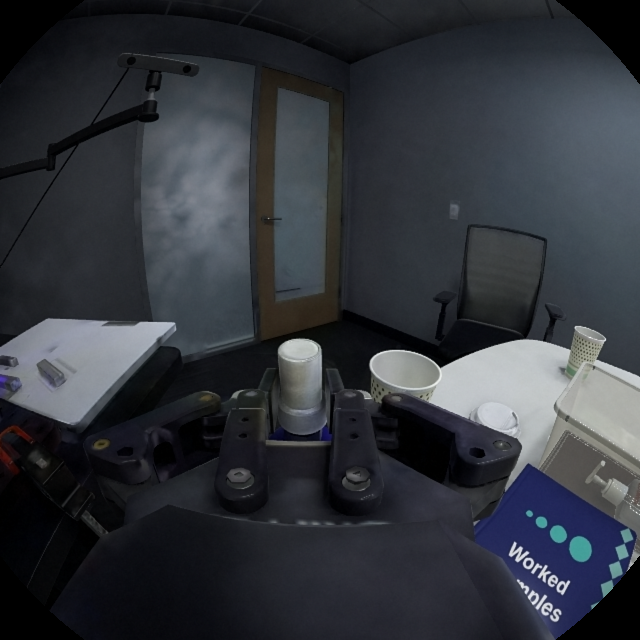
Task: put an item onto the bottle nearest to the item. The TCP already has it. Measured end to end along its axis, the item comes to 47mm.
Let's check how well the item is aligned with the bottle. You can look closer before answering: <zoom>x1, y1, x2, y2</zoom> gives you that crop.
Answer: <zoom>250, 330, 390, 470</zoom>
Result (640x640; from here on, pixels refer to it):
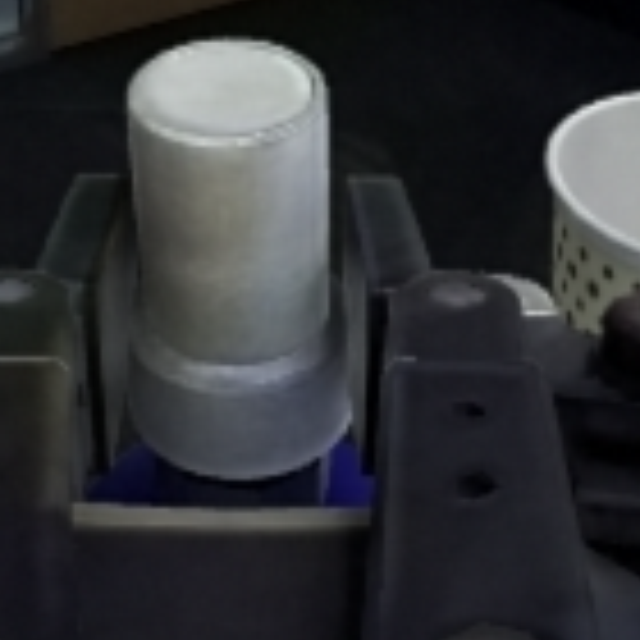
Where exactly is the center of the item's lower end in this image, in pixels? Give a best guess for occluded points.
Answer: (242, 397)
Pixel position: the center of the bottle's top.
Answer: (242, 430)
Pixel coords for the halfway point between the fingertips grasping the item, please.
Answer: (238, 248)
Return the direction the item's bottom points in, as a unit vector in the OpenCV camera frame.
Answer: [0.00, 0.90, 0.43]
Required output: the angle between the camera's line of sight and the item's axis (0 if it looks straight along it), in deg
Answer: 44°
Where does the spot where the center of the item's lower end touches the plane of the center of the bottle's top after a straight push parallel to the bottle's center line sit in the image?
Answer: (242, 428)
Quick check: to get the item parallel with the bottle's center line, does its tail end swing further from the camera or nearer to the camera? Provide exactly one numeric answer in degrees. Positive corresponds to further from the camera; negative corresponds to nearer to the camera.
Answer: 5
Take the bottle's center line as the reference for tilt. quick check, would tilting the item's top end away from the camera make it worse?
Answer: no
